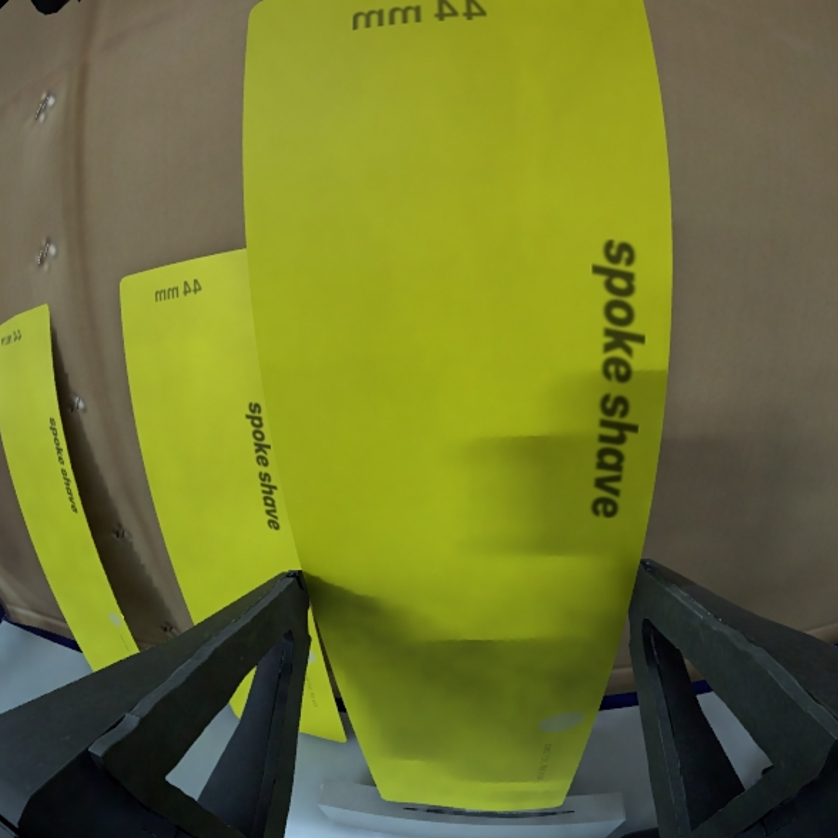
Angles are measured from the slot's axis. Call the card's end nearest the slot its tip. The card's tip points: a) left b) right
b

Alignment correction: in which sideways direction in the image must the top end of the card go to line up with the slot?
Right

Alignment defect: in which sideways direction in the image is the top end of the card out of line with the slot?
Left

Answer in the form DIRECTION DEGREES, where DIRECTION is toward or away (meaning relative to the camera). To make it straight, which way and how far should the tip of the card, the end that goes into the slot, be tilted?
away 5

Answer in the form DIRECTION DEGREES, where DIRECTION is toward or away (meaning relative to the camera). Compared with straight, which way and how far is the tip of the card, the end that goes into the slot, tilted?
toward 5

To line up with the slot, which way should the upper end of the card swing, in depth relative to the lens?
Toward the lens

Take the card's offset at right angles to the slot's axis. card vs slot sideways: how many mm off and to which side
7.8 mm, left

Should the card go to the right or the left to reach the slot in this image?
The right
